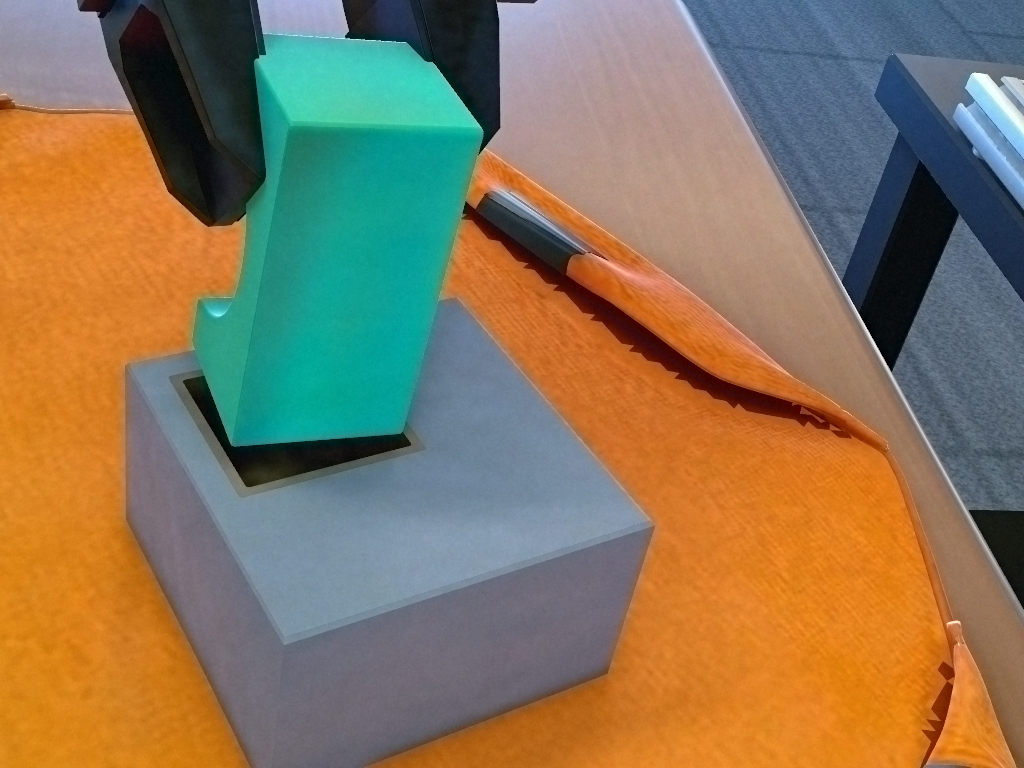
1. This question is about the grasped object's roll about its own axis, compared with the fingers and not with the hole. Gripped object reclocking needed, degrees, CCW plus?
+6°
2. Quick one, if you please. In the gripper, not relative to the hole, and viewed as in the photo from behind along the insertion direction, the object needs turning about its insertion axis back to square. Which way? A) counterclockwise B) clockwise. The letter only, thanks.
A
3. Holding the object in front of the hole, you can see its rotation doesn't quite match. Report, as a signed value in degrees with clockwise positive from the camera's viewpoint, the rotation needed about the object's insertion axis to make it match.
-8 degrees
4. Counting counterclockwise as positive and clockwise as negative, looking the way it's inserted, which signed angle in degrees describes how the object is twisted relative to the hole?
-8°
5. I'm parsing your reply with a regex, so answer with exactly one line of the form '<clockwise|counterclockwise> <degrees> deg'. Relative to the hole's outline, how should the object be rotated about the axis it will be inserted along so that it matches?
counterclockwise 8 deg
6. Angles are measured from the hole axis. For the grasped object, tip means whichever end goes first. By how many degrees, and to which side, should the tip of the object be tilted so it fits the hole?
5° to the right
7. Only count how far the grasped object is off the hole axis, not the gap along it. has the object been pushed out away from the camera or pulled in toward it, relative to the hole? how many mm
pushed out away from the camera, 1.9 mm
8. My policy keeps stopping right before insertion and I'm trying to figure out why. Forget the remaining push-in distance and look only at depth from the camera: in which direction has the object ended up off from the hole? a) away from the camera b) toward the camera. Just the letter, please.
a
